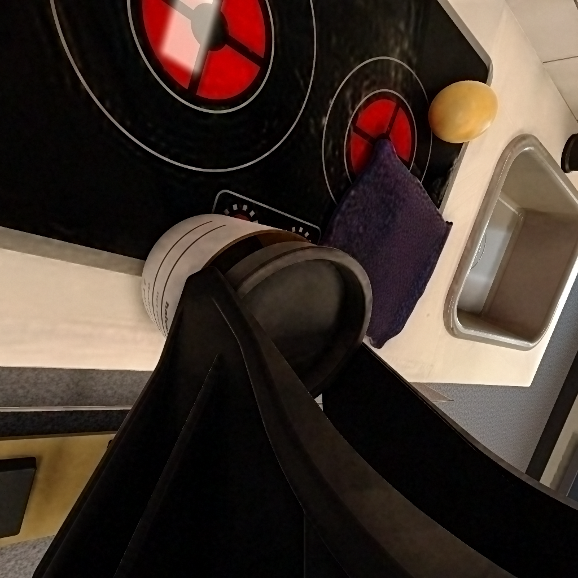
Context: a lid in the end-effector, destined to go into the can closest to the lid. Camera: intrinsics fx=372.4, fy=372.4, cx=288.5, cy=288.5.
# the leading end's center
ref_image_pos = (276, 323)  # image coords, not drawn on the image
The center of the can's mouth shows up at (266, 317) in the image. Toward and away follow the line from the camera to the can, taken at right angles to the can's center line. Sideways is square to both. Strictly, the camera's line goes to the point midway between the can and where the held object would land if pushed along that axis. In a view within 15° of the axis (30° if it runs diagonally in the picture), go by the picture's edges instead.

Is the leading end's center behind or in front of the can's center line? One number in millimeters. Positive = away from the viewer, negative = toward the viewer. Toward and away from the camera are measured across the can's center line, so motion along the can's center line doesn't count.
0

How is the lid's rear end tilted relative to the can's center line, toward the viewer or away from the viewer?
away

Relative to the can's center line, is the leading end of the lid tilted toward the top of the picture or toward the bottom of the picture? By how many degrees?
up, 9°

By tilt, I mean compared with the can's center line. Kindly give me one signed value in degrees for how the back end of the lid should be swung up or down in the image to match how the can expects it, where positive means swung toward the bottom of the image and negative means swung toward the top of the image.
-9°

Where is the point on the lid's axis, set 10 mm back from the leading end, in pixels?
(292, 338)

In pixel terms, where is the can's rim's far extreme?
(315, 349)

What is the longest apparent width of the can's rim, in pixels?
174 px

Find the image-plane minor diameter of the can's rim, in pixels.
136 px

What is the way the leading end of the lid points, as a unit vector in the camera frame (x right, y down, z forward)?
[-0.53, -0.44, 0.72]

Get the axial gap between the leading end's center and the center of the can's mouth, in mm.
6 mm

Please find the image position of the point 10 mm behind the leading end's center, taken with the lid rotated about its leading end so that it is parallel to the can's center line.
(293, 333)

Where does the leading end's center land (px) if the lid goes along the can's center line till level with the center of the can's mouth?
(267, 316)
